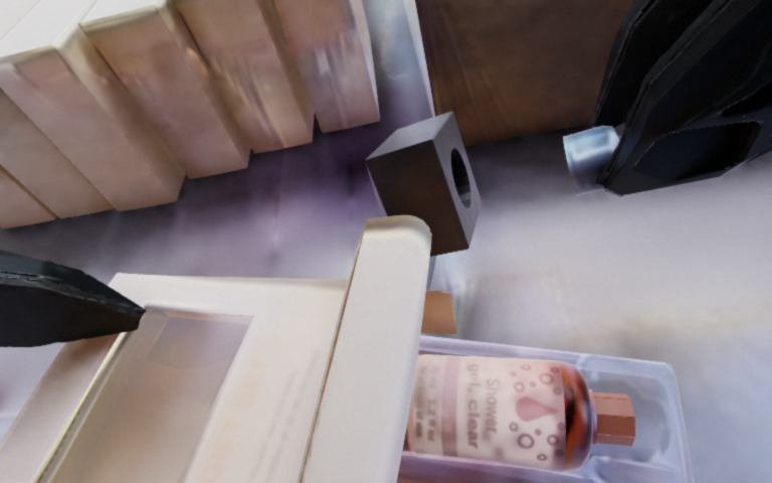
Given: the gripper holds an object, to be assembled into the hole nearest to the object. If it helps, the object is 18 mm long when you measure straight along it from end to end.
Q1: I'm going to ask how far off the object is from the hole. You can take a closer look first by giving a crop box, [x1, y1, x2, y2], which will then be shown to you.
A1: [420, 80, 650, 310]
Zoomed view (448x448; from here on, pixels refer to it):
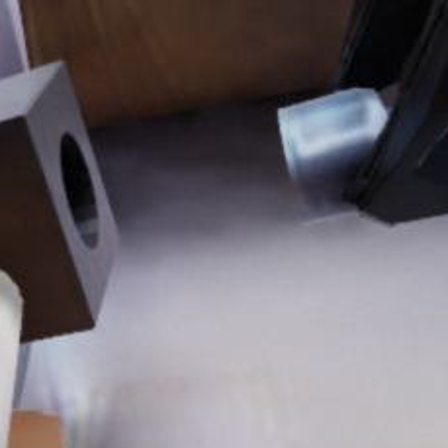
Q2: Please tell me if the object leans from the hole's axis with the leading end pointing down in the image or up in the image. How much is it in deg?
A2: down, 0.4°
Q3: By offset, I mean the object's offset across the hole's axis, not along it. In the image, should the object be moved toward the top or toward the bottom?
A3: Top
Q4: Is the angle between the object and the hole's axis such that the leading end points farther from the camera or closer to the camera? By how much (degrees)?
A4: farther, 0.9°
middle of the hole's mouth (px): (80, 190)
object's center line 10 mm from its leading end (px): (364, 147)
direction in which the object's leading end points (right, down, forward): [-0.88, 0.20, 0.43]
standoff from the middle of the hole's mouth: 30.5 mm
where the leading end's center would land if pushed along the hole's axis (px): (88, 218)
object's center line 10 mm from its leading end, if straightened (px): (364, 148)
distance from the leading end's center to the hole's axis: 4.7 mm
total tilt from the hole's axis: 1.0°
